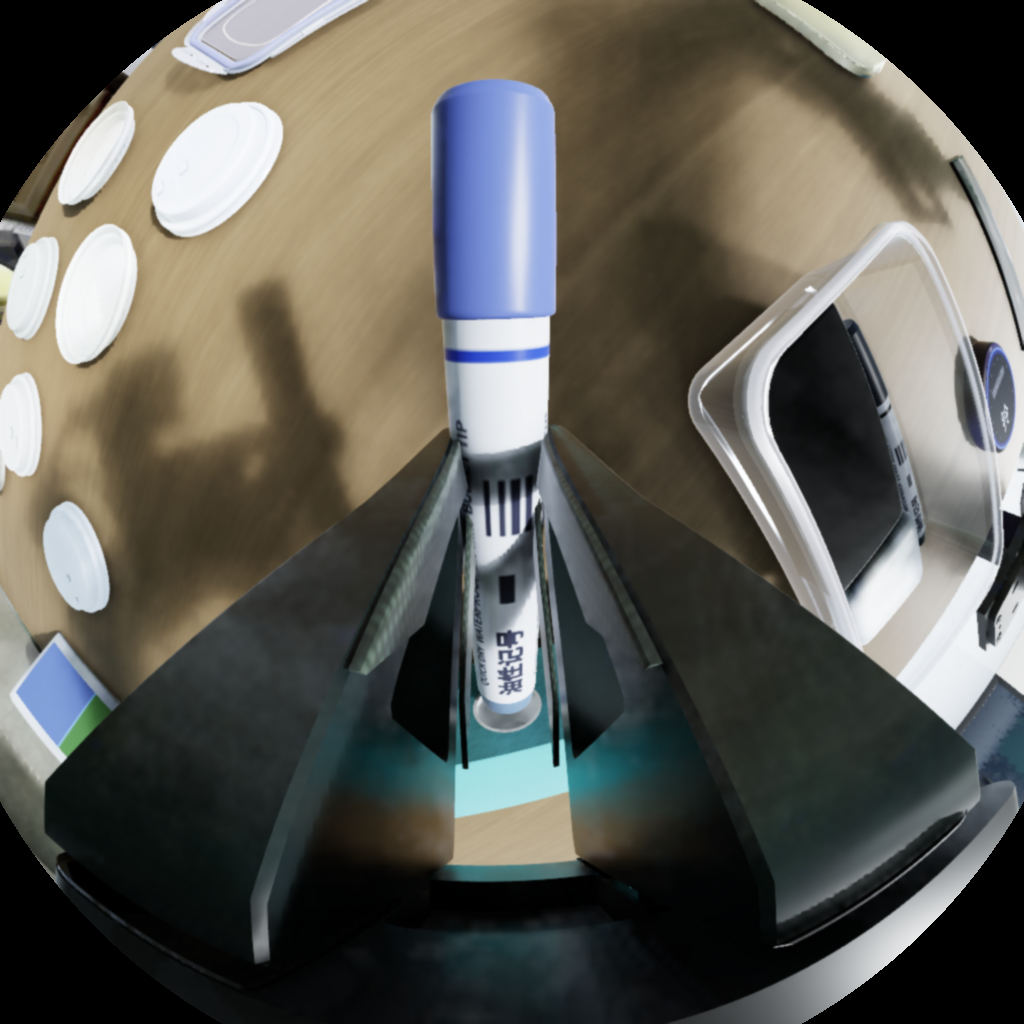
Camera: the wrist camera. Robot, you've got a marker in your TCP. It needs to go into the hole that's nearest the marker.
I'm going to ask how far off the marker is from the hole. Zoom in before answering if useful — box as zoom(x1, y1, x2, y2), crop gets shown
zoom(360, 570, 570, 780)
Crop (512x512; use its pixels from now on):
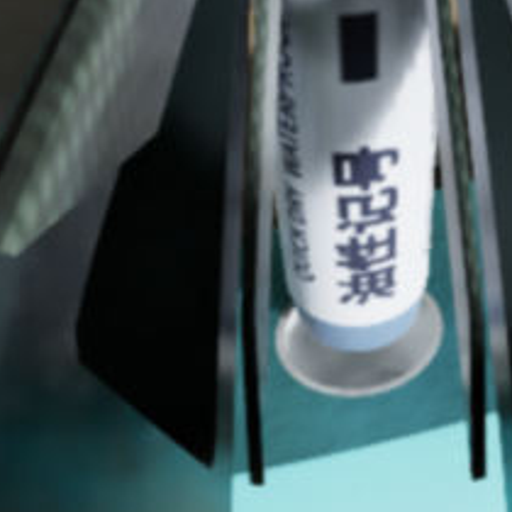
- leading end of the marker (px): [358, 308]
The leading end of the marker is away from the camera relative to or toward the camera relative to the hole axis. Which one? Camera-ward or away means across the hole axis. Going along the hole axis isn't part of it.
away
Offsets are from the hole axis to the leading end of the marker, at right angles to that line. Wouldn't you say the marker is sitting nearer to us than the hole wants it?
No
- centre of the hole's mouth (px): [358, 331]
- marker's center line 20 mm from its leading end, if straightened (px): [339, 213]
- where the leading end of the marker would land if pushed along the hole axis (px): [358, 311]
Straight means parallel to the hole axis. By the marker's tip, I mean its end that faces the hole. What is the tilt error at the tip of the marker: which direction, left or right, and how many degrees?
Left, 5°
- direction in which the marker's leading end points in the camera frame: [0.01, 0.85, 0.52]
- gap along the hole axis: 0.7 mm
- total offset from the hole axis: 3.1 mm
